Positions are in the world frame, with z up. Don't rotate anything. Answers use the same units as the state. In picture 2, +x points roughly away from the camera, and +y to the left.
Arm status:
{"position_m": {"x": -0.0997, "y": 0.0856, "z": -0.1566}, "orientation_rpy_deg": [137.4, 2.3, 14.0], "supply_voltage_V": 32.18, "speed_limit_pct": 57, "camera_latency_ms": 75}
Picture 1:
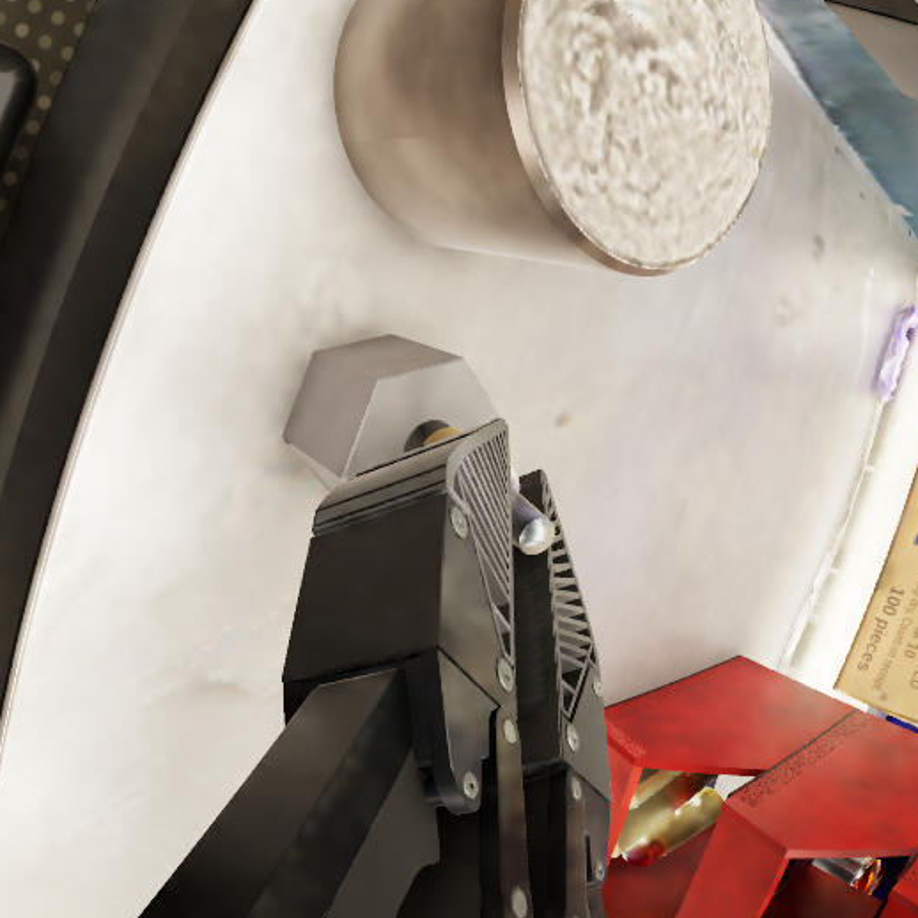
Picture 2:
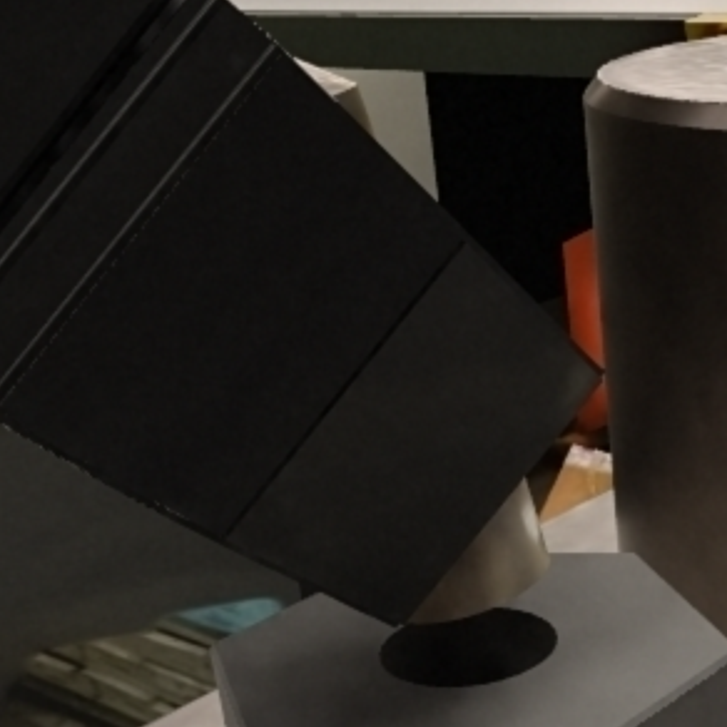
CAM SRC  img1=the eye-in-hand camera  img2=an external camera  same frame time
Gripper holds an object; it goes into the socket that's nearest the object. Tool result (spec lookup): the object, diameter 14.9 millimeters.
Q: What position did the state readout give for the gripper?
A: {"x": -0.0997, "y": 0.0856, "z": -0.1566}
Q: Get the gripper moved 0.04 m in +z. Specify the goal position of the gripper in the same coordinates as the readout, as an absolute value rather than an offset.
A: {"x": -0.0997, "y": 0.0856, "z": -0.1166}
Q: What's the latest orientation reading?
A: [137.4, 2.3, 14.0]
